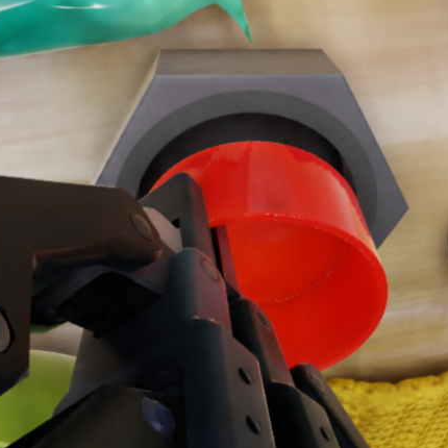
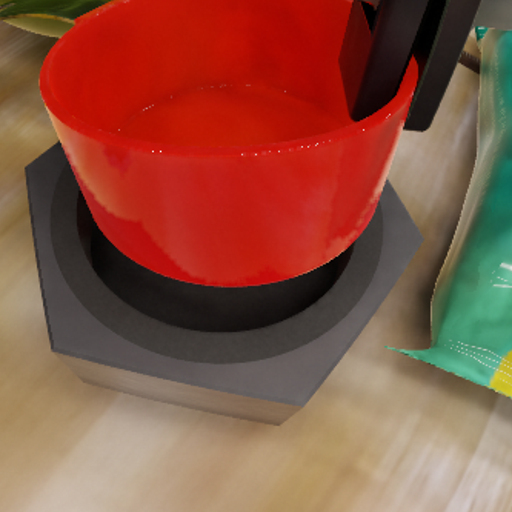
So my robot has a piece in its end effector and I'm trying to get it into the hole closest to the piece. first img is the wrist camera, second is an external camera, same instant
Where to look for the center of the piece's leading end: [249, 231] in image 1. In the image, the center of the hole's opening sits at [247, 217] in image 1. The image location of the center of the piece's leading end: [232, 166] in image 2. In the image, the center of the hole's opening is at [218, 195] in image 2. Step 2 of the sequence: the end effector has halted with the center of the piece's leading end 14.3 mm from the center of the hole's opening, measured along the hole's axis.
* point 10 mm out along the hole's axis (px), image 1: [250, 233]
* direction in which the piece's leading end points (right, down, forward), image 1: [-0.05, -0.45, 0.89]
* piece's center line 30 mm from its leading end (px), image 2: [227, 57]
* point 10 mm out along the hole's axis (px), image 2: [219, 171]
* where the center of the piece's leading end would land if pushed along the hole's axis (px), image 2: [229, 201]
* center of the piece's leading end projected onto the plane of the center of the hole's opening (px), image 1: [246, 209]
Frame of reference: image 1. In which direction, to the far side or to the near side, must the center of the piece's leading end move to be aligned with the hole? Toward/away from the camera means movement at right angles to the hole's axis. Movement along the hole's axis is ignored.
far side
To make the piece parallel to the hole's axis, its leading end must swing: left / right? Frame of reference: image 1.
left
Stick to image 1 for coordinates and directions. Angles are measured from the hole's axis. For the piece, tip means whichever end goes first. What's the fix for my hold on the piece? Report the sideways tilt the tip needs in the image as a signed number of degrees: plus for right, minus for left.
-3°
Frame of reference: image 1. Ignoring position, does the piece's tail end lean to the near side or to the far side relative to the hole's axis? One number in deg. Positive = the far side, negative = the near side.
+8
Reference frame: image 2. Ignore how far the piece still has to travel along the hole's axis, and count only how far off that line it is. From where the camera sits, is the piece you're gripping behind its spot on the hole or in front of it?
In front
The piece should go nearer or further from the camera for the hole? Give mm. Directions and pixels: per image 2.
Further, 2 mm.
